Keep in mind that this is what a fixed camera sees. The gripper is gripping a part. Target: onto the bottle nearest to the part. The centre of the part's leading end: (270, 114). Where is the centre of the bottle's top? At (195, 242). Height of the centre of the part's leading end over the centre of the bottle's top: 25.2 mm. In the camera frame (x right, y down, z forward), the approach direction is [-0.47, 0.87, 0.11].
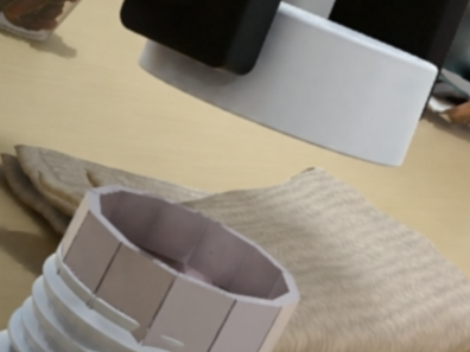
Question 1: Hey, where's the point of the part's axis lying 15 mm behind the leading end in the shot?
(306, 26)
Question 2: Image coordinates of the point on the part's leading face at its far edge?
(277, 104)
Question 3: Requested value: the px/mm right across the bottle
6.2
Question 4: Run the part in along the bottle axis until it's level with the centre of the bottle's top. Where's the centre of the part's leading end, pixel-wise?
(198, 251)
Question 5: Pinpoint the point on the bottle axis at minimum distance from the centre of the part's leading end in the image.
(266, 107)
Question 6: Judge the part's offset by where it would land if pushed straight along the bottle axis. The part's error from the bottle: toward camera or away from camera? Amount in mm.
Toward camera, 4 mm.
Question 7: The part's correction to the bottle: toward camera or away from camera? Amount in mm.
Away from camera, 4 mm.
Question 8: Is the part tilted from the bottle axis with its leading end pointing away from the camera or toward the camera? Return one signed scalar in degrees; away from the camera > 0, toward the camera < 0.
-5
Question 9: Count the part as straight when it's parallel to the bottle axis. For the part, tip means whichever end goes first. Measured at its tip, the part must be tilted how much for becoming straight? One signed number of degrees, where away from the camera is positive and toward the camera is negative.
+5°
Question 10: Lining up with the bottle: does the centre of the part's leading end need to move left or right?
Left
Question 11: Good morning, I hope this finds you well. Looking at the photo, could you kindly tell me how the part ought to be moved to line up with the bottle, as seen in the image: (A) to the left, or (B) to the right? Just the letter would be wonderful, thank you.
A
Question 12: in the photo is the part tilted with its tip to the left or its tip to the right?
right
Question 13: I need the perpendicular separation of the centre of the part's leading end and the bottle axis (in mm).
4 mm
